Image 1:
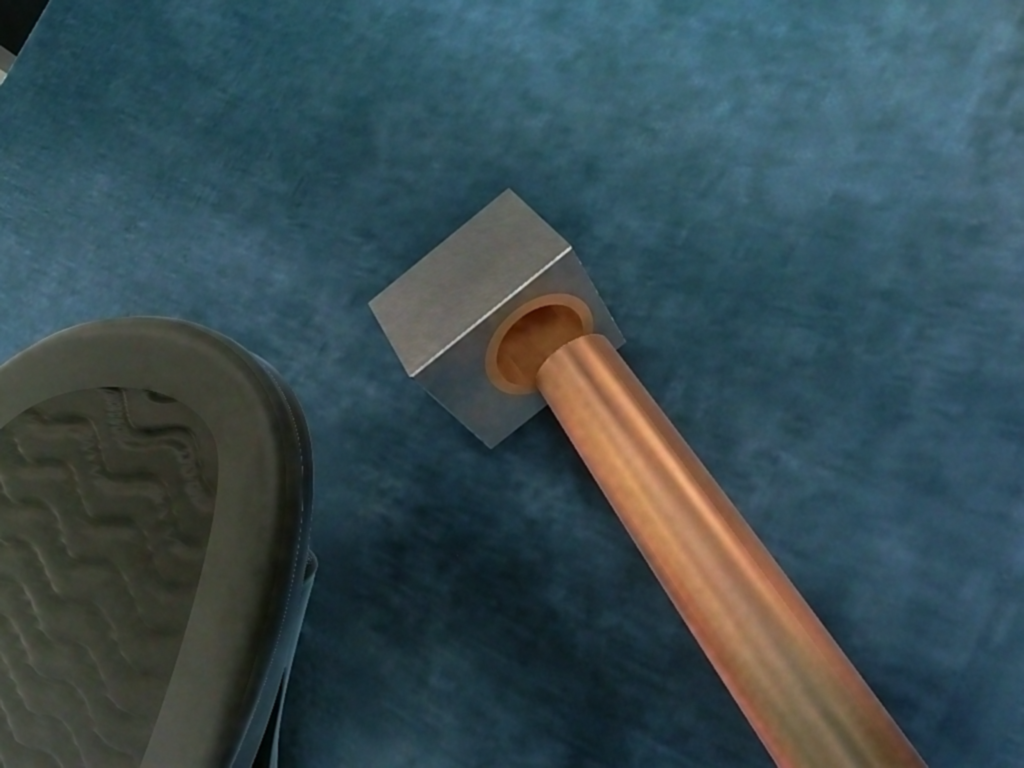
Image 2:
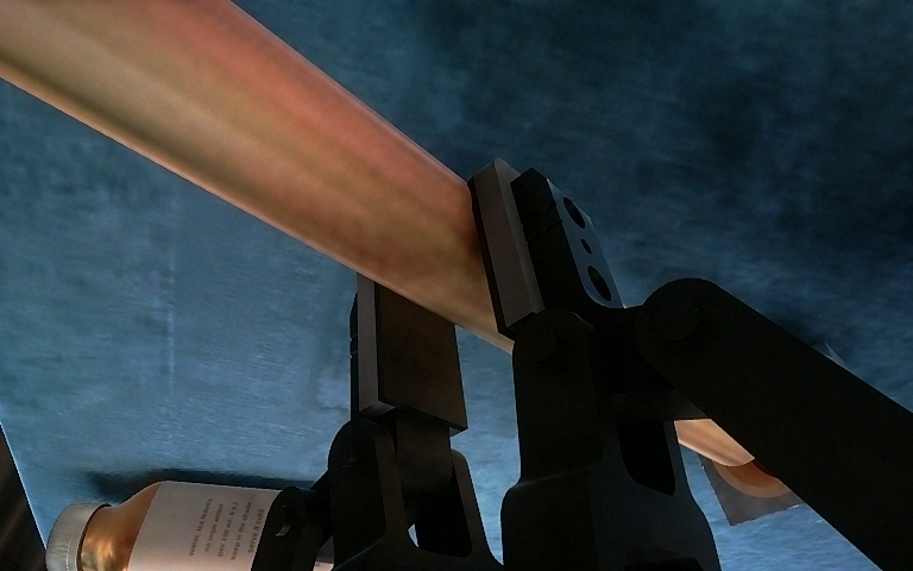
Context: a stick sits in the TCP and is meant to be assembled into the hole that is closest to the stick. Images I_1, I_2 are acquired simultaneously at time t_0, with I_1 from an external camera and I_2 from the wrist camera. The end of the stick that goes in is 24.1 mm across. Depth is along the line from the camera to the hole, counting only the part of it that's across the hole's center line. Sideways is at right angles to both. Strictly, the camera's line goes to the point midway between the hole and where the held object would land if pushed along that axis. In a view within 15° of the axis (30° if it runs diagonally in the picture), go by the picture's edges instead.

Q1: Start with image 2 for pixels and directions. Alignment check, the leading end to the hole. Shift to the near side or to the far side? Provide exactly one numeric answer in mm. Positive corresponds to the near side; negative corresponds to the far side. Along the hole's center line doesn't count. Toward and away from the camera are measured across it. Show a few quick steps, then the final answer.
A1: Image 2: leading end at [731, 433], hole at [756, 447]
Image 1: leading end at [570, 361], hole at [540, 346]
Let g be the gap along the axis, d the offset away from image 2's camera, and s the offset downward in image 2
s ≈ -6.0 mm
In image 2 it looks 6.4 mm out along the axis: 0.29 g + 0.96 d + 0.04 s = 6.4
In image 1 it looks 8.5 mm out along the axis: 0.74 g + 0.16 d - 0.65 s = 8.5
Solving: g = 5.1 mm, d = 5.4 mm
Answer: 5.4
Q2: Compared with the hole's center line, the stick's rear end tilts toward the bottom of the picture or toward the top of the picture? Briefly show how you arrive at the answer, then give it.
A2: Leading end at [731, 433]
50 mm back along its center line: [669, 392]
If it were straight, that would be at [674, 439]
The difference has a component of 47.6 px toward the top of the picture
At about 3.47 px/mm, that's 47.6 / 3.47 = 13.7 mm
Its rear end leans asin(13.7 / 50) = 16° that way, so its leading end points toward the bottom of the picture
Answer: up
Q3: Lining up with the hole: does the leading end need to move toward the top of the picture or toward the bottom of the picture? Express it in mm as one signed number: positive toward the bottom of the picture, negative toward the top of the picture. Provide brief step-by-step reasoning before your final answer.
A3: Leading end at [731, 433], hole at [756, 447]
Gap along the axis ≈ 5.0 mm
Pushed straight in, it lands at [736, 432]
Its miss has a component of 17.9 px toward the top of the picture
Scale that way ≈ 2.97 px/mm
Offset = 17.9 / 2.97 = 6.0 mm
Answer: 6.0
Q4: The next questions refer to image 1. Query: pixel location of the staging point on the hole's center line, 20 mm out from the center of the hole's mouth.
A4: [577, 391]
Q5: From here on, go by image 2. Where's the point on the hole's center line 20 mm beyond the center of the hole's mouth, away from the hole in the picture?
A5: [737, 451]
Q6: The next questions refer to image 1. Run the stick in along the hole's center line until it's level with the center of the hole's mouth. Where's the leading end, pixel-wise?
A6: [562, 350]
